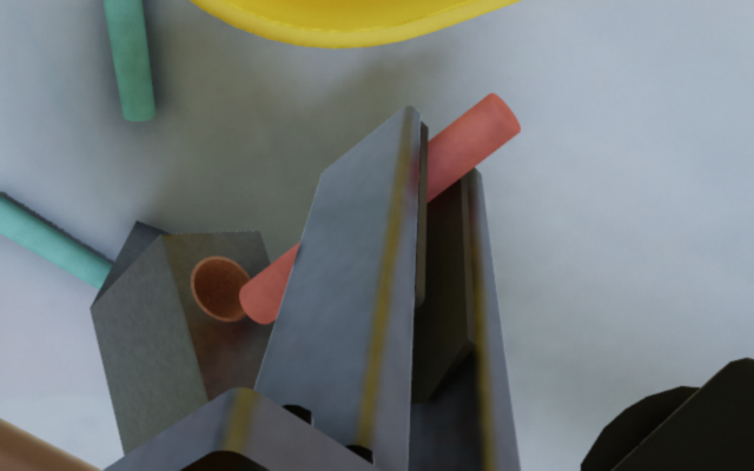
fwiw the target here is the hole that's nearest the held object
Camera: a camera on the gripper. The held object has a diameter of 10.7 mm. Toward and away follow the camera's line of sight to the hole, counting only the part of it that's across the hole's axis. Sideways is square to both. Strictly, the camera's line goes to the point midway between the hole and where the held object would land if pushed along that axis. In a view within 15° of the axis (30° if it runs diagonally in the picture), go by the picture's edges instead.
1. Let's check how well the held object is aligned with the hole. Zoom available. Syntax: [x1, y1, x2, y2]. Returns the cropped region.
[140, 240, 310, 410]
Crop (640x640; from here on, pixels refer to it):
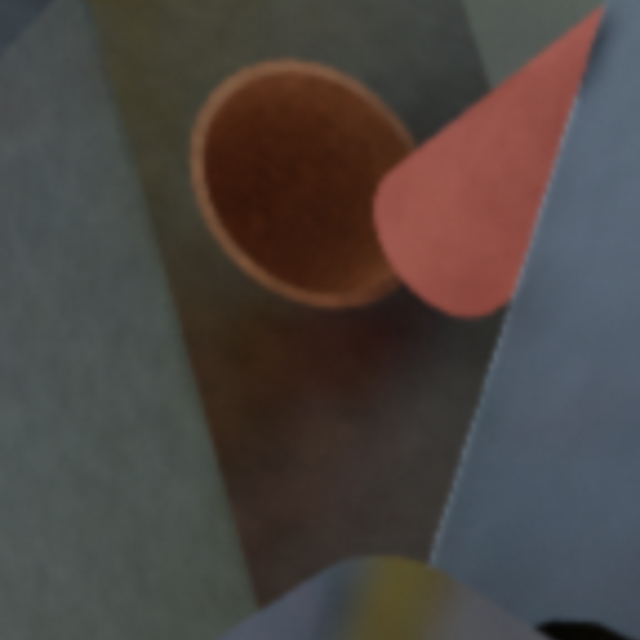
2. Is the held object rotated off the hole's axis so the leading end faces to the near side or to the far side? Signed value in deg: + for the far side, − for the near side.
-14
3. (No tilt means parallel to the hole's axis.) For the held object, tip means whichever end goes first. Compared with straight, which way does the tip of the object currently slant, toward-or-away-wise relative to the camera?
Toward the camera
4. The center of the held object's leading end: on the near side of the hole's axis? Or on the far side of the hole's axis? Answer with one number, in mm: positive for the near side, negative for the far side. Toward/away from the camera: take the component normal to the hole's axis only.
-0.1
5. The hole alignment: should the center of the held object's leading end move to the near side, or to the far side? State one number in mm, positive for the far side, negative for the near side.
-0.1
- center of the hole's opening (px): [315, 181]
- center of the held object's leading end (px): [439, 243]
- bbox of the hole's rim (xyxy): [204, 73, 420, 294]
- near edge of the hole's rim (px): [233, 242]
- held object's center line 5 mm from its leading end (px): [491, 203]
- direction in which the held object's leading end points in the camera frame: [-0.72, 0.54, 0.44]
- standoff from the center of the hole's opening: 5.7 mm
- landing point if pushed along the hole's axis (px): [393, 277]
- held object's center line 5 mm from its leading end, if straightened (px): [481, 212]
